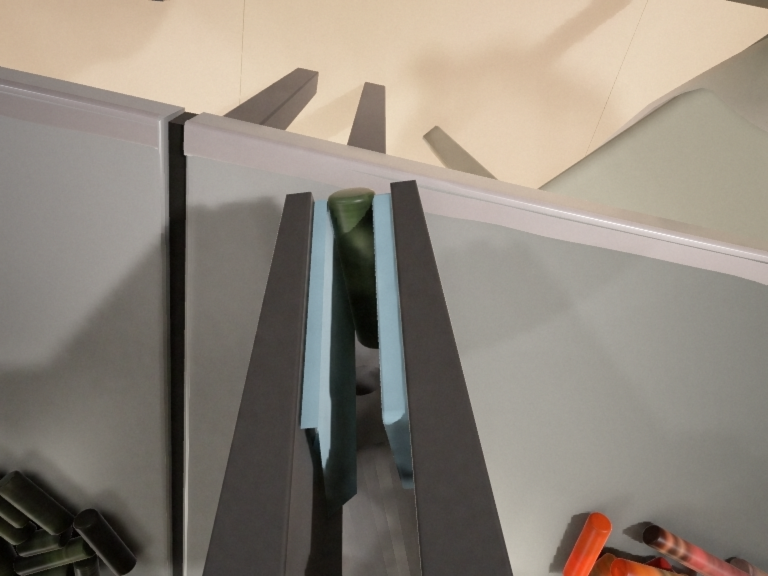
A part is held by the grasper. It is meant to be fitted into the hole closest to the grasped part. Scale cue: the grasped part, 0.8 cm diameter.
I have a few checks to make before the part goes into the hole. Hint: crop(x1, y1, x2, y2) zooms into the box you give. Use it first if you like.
crop(250, 200, 490, 440)
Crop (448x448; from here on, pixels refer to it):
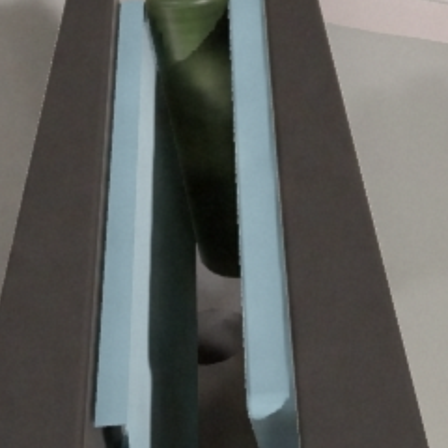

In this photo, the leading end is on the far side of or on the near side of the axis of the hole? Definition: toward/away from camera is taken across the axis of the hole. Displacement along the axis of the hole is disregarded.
Far side

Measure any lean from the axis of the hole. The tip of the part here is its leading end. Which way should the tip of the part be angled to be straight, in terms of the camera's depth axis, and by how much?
Toward the camera, 9.1°

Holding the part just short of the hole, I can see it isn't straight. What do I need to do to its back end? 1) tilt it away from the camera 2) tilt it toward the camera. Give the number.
1

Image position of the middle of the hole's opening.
(209, 335)

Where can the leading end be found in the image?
(239, 261)

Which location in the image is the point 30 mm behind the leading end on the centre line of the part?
(196, 22)

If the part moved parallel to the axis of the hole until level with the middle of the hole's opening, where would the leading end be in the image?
(249, 317)

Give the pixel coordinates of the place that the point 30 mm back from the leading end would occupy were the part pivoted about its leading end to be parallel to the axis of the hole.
(192, 1)
